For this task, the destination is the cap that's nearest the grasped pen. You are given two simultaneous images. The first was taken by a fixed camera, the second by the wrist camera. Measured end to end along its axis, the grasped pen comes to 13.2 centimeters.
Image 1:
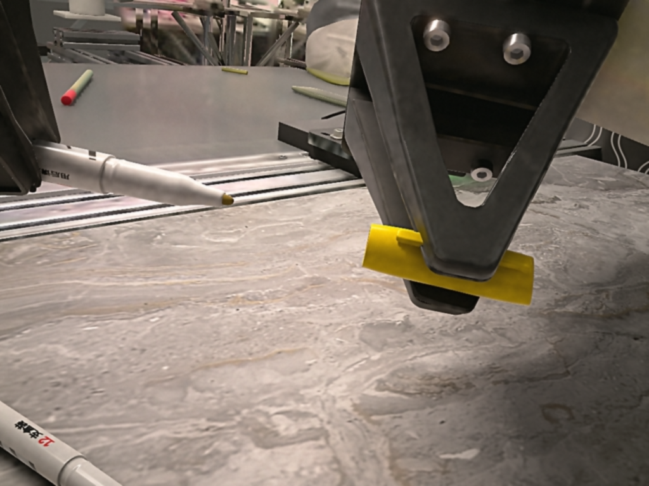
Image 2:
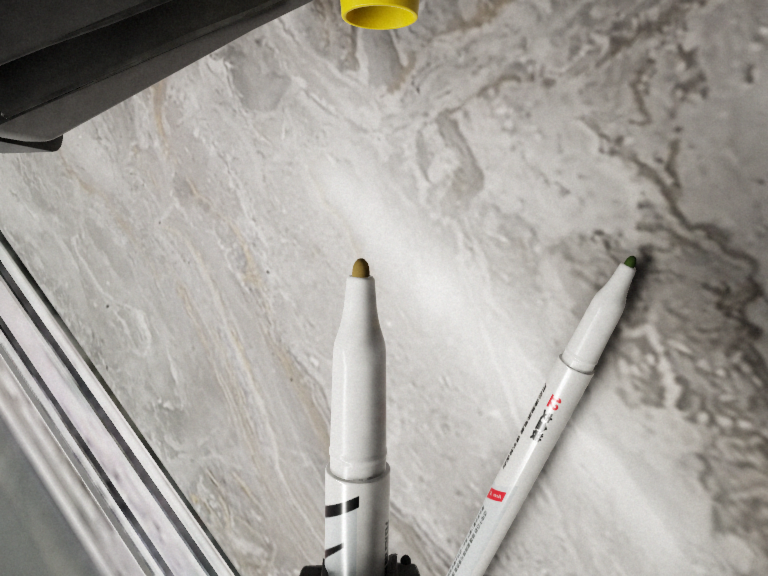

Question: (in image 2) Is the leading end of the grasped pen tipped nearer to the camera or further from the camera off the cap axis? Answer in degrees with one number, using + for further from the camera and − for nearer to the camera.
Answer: -1
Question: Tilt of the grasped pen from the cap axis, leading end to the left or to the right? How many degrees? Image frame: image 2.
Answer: Right, 1°
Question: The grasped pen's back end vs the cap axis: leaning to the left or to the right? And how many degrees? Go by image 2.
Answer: Left, 1°
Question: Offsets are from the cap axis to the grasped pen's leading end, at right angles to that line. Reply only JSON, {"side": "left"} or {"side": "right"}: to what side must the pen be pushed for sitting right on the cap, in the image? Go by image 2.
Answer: {"side": "right"}
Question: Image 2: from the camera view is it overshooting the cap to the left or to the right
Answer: to the left
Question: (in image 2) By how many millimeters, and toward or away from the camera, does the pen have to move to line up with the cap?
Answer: 2.6 mm away from the camera.
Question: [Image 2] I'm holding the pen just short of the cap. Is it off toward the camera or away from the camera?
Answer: It's off toward the camera.
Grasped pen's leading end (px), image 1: (233, 201)
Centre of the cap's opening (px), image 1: (366, 245)
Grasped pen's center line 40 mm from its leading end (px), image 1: (80, 168)
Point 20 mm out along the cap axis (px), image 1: (286, 227)
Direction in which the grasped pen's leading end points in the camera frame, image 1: [0.97, 0.21, -0.08]
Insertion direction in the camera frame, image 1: [0.98, 0.21, -0.06]
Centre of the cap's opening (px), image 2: (379, 17)
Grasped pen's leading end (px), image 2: (361, 257)
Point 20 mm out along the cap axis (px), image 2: (378, 161)
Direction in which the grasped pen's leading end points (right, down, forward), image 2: [0.02, -0.99, -0.15]
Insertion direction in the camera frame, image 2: [0.01, -0.99, -0.13]
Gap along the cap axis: 34.0 mm
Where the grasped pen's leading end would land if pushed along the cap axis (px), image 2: (362, 11)
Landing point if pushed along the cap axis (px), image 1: (369, 231)
